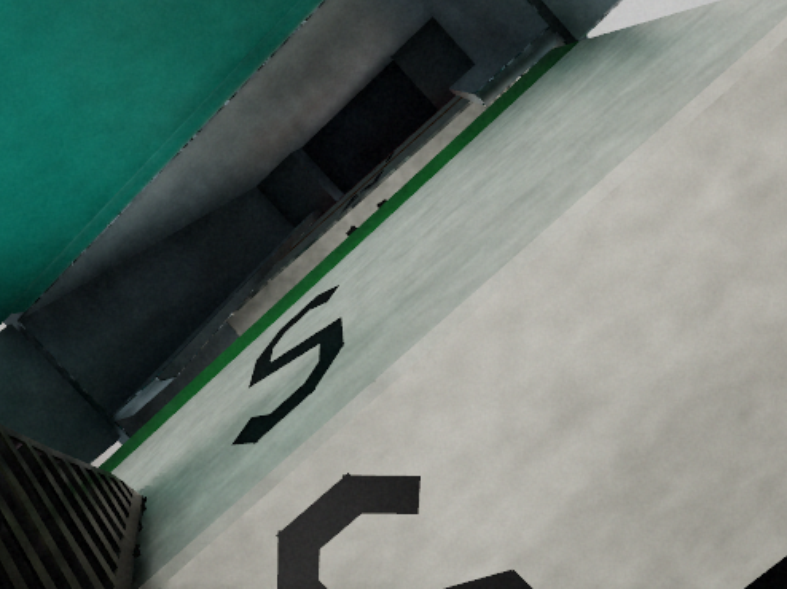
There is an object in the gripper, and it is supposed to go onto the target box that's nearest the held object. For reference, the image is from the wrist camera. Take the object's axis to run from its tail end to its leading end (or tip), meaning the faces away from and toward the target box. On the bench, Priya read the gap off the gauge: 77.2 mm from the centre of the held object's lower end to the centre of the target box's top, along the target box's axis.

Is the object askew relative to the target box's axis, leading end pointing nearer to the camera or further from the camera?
Further

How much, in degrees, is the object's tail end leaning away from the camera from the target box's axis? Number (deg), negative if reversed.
-4.9

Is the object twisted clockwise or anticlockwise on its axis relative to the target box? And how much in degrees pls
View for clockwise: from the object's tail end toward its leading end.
Anticlockwise, 0.3 deg

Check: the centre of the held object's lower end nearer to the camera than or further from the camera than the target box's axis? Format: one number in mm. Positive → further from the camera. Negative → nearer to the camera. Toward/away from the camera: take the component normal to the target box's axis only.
-0.7
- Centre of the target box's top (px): (396, 249)
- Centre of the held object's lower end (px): (373, 346)
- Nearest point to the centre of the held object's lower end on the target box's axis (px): (373, 349)
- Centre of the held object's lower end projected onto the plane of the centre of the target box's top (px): (396, 247)
